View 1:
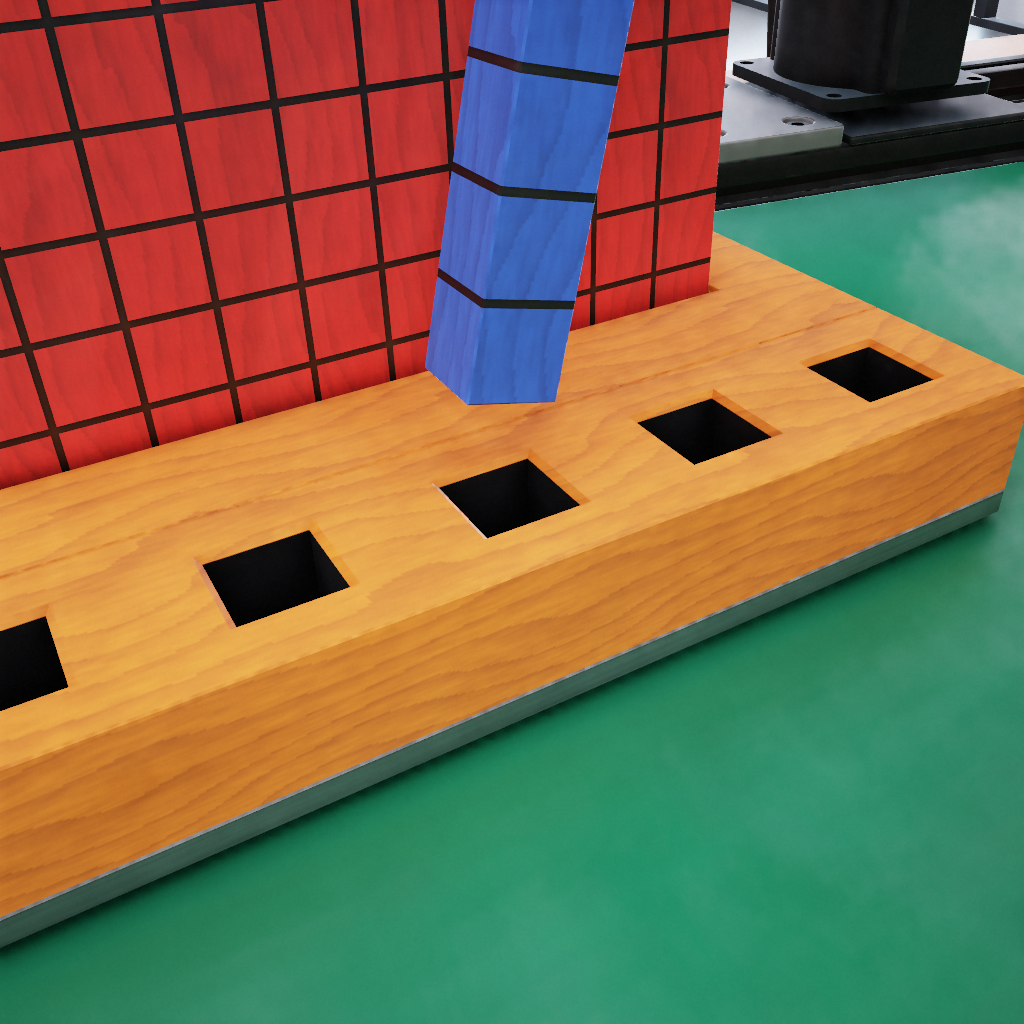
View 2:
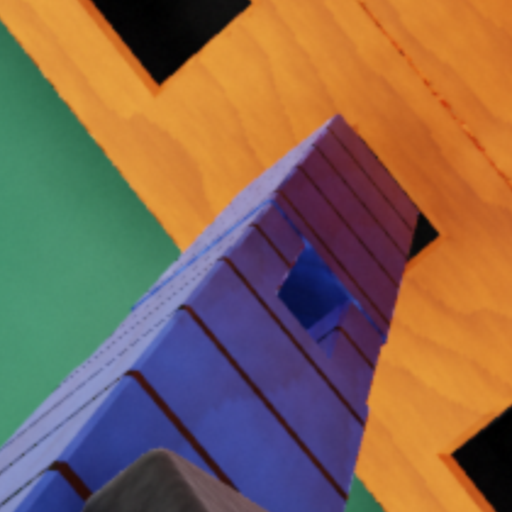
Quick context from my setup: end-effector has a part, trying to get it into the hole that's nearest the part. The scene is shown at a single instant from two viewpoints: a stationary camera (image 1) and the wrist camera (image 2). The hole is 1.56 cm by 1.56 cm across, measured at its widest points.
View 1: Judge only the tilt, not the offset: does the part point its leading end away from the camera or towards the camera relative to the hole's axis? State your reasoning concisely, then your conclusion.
If it were straight, the part would be seen about 62° from end-on
It's seen about 70° from end-on
Its back end leans 70 - 62 = 8° away from the camera, so its leading end points towards the camera
Answer: towards
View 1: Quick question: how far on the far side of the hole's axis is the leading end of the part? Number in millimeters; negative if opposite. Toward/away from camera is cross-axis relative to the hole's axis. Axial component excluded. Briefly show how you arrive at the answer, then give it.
View 1: leading end at (489, 385), hole at (508, 490)
View 2: leading end at (330, 202), hole at (348, 226)
Let g be the gap along the axis, d the offset away from view 1's camera, and s the offset to the right in view 1
s ≈ -2.2 mm
In view 1 it looks 14.9 mm out along the axis: 0.83 g + 0.55 d = 14.9
In view 2 it looks 1.9 mm out along the axis: 0.25 g - 0.95 d - 0.19 s = 1.9
Solving: g = 16.2 mm, d = 2.7 mm
Answer: +2.7
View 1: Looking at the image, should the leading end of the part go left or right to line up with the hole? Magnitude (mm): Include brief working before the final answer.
Leading end at (489, 385), hole at (508, 490)
Gap along the axis ≈ 16.1 mm
Pushed straight in, it lands at (493, 481)
Its miss has a component of 14.6 px left
Scale that way ≈ 6.77 px/mm
Offset = 14.6 / 6.77 = 2.2 mm
Answer: right, 2.2 mm
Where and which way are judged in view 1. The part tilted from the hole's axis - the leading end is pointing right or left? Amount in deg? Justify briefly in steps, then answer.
Leading end at (489, 385)
30 mm back along its center line: (525, 165)
If it were straight, that would be at (479, 170)
The difference has a component of 46.7 px right
At about 7.93 px/mm, that's 46.7 / 7.93 = 5.9 mm
Its back end leans asin(5.9 / 30) = 11° that way, so its leading end points left
Answer: left, 11°
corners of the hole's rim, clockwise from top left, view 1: (433, 481), (528, 450), (586, 500), (486, 536)
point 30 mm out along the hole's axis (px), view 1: (501, 299)
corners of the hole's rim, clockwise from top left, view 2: (254, 216), (357, 127), (444, 235), (339, 323)
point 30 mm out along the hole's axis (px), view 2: (273, 226)
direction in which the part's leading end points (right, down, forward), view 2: [0.06, -0.18, 0.98]
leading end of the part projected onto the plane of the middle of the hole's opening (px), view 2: (366, 203)
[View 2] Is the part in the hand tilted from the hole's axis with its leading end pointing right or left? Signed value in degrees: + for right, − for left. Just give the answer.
-10
